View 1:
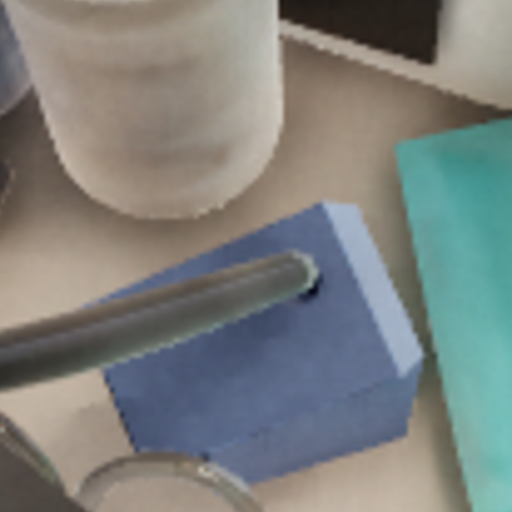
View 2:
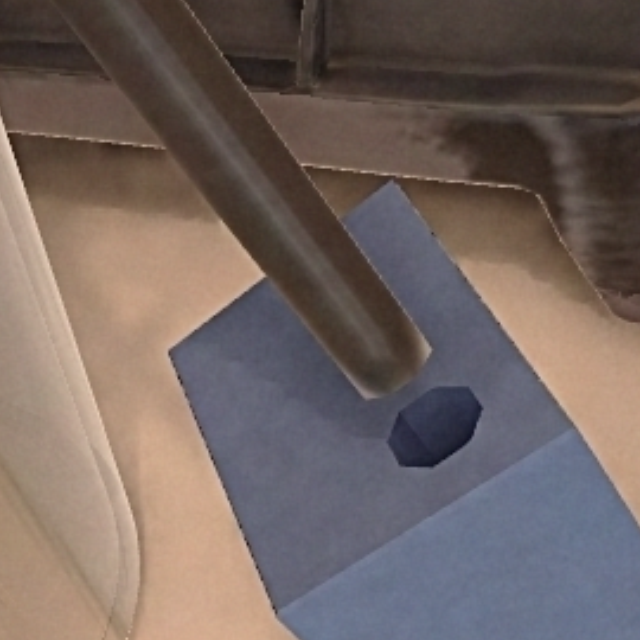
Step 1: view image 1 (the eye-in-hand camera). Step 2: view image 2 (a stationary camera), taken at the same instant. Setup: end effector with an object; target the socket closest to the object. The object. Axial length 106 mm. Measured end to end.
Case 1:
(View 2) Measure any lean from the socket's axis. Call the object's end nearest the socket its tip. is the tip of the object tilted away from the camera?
no
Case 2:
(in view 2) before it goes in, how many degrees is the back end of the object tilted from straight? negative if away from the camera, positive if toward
-12°
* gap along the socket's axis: 8.2 mm
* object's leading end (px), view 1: [294, 272]
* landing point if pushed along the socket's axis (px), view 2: [447, 438]
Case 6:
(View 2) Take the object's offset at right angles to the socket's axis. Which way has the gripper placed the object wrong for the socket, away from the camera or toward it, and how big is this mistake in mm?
Toward the camera, 1.7 mm.
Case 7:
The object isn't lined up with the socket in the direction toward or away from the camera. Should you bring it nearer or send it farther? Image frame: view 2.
Farther
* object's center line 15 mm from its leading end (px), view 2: [269, 192]
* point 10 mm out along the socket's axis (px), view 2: [368, 341]
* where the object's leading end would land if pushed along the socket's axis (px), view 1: [304, 270]
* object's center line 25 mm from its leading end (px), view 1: [210, 295]
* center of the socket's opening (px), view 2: [433, 427]
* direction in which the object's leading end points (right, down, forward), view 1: [0.49, -0.01, 0.87]
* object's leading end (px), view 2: [394, 368]
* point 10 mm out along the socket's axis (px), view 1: [279, 281]
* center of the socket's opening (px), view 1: [292, 278]
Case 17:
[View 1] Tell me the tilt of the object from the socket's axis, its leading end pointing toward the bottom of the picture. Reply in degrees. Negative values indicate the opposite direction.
-4
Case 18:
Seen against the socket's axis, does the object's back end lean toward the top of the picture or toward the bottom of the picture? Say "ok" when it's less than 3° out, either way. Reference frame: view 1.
down
